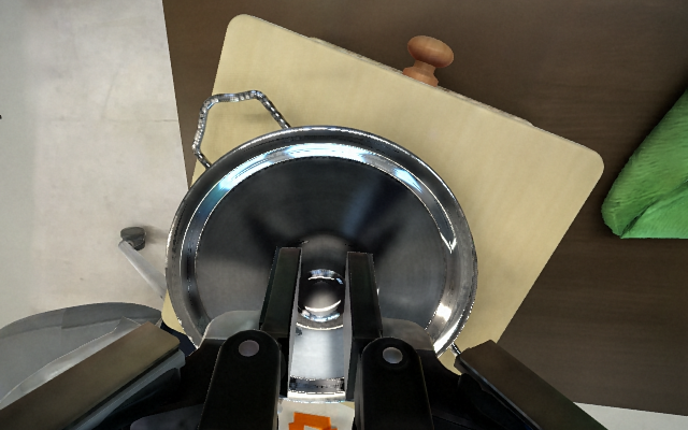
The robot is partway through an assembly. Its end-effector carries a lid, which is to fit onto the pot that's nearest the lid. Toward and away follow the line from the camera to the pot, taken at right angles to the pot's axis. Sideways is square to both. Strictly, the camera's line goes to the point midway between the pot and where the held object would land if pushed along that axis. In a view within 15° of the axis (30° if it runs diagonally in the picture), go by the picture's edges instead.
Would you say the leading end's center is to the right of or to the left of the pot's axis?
Left
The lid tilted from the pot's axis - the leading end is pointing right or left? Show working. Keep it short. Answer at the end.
Leading end at [322, 278]
10 mm back along its center line: [321, 294]
If it were straight, that would be at [314, 293]
The difference has a component of 6.8 px right
At about 3.31 px/mm, that's 6.8 / 3.31 = 2.1 mm
Its rear end leans asin(2.1 / 10) = 12° that way, so its leading end points left
Answer: Left
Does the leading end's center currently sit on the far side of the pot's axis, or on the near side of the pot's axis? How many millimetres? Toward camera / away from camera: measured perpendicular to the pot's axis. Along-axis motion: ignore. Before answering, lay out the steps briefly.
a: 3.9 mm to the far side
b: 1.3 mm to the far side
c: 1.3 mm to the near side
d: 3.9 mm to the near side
Leading end at [322, 278], pot at [332, 273]
Gap along the axis ≈ 12.2 mm
Pushed straight on, it lands at [330, 262]
Its miss has a component of 9.8 px to the near side
Scale that way ≈ 2.49 px/mm
Offset = 9.8 / 2.49 = 3.9 mm
Answer: d
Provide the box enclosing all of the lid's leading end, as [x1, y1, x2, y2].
[167, 125, 473, 398]
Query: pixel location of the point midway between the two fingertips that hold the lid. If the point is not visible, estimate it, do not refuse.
[322, 276]
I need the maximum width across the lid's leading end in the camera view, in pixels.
306
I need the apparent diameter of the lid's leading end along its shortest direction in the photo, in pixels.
272
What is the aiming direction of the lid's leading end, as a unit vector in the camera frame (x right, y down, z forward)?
[-0.03, -0.34, 0.94]
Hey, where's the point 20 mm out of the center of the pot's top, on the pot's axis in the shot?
[318, 303]
